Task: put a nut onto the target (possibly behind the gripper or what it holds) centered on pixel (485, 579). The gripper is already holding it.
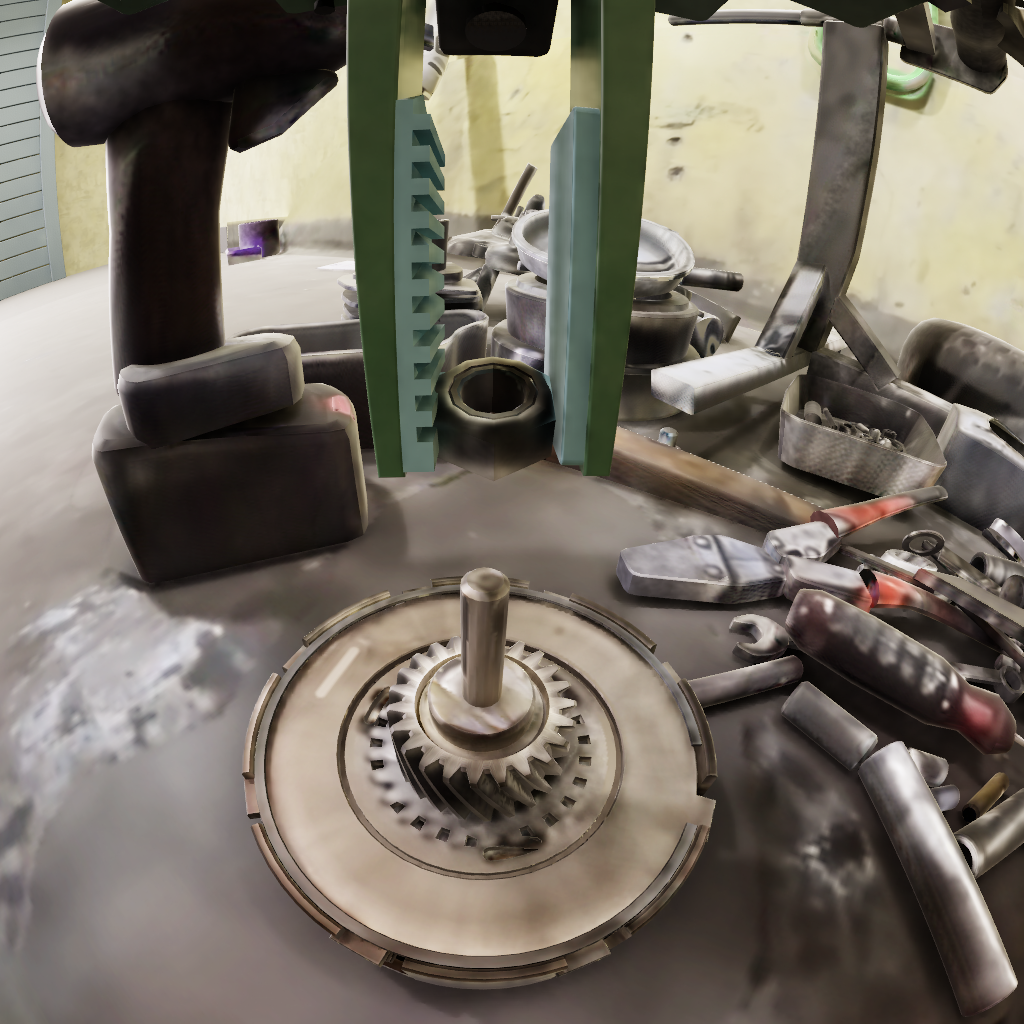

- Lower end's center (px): x=492, y=432
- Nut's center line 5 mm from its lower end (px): x=493, y=407
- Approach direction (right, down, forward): [-0.06, 0.82, 0.56]
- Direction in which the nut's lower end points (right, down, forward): [-0.04, 0.61, 0.79]
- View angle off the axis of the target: 48.0°
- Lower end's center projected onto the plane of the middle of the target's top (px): x=486, y=579
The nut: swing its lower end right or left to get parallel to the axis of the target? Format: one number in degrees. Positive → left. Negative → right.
1.3
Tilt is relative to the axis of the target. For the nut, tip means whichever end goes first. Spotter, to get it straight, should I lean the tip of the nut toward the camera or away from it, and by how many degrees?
Toward the camera, 17.6°
